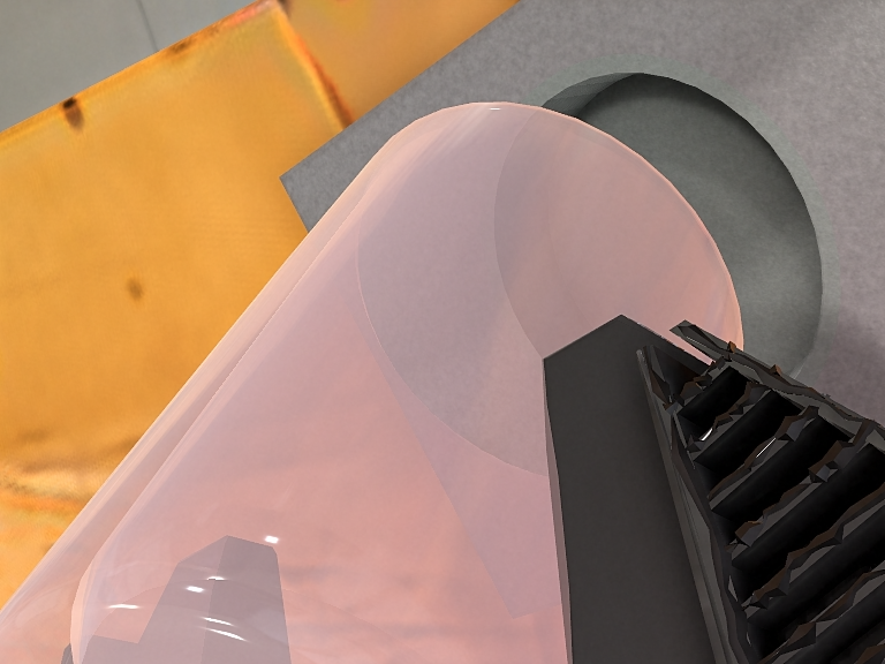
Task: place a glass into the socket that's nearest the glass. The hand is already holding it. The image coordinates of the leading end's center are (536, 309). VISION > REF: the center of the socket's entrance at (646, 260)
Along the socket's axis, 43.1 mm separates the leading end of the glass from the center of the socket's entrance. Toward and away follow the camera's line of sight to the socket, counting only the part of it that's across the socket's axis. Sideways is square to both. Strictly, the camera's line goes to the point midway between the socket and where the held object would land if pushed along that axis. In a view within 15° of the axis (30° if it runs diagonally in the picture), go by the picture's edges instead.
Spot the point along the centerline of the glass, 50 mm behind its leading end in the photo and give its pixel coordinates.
(438, 519)
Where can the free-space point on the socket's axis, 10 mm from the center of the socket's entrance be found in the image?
(628, 271)
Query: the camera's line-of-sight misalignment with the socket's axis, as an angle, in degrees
21 deg
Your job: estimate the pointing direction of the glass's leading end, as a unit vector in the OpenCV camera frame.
[0.29, -0.47, 0.83]
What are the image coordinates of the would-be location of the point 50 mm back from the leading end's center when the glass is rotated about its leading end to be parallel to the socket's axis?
(349, 418)
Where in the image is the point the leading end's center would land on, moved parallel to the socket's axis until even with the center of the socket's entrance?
(630, 254)
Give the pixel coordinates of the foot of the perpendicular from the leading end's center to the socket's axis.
(555, 316)
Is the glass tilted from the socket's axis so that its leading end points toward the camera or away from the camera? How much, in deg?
Away, 2 deg
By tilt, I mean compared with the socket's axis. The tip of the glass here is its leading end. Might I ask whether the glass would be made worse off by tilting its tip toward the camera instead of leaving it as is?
No
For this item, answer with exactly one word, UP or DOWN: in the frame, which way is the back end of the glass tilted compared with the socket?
DOWN
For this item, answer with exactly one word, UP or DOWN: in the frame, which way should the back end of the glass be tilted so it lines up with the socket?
UP
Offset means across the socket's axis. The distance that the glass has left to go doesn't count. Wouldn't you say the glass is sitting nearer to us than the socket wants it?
No
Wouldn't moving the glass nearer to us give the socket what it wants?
Yes
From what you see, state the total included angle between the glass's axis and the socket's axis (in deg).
17 deg
